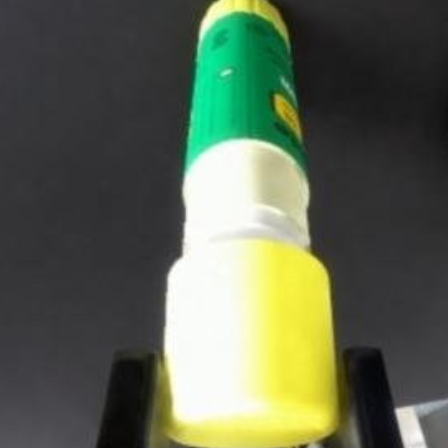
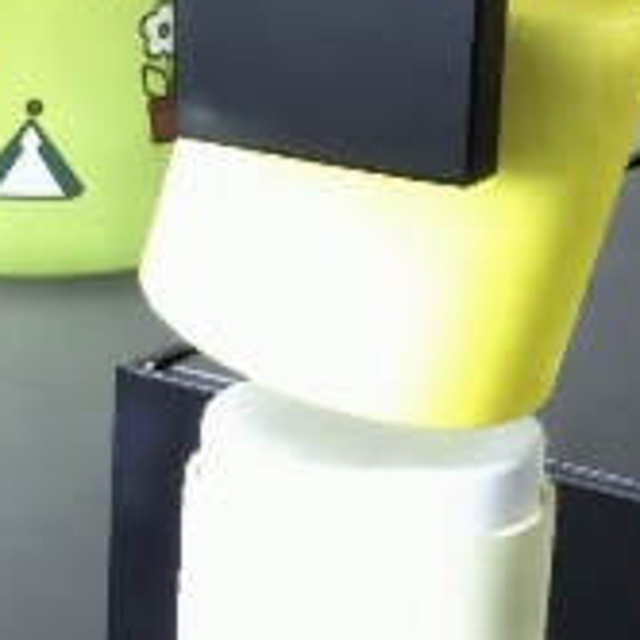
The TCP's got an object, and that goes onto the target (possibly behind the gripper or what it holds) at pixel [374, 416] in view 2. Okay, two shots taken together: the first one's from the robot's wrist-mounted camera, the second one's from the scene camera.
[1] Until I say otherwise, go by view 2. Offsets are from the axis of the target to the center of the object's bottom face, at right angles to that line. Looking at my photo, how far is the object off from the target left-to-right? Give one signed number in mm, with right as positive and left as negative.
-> -2.4 mm
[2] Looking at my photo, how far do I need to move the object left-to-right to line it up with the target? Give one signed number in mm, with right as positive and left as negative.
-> +2.4 mm
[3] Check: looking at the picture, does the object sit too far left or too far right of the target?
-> Too far left
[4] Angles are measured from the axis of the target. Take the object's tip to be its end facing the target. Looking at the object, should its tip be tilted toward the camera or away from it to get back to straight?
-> toward
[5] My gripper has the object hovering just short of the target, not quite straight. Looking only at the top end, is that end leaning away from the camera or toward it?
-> Toward the camera.
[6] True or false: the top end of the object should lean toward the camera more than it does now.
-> False
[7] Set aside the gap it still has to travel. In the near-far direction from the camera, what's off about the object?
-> It's too far from the camera.
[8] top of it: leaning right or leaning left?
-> right
